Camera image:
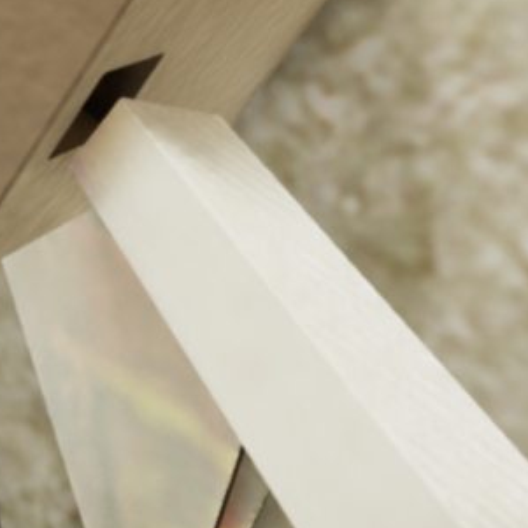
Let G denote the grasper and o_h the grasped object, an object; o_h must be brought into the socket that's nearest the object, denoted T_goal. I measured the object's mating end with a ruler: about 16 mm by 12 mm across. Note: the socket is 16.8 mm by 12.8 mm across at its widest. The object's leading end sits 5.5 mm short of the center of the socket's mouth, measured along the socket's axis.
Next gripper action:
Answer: Tilt the object's rear end 11.7° toward the top of the picture and 25.0° to the far side, pivoting on its leading end. Then guide it straight in.
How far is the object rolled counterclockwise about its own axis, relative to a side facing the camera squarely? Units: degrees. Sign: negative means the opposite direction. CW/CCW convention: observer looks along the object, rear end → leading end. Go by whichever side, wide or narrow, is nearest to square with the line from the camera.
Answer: 30.4
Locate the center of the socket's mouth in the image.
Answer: (108, 104)
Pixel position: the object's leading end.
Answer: (142, 137)
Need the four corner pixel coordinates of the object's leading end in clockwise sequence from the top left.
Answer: (117, 90), (218, 110), (165, 179), (65, 165)
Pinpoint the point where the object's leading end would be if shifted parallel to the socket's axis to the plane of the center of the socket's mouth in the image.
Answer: (106, 107)
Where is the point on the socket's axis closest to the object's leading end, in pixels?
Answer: (145, 135)
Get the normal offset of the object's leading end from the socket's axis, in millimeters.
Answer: 0.4 mm
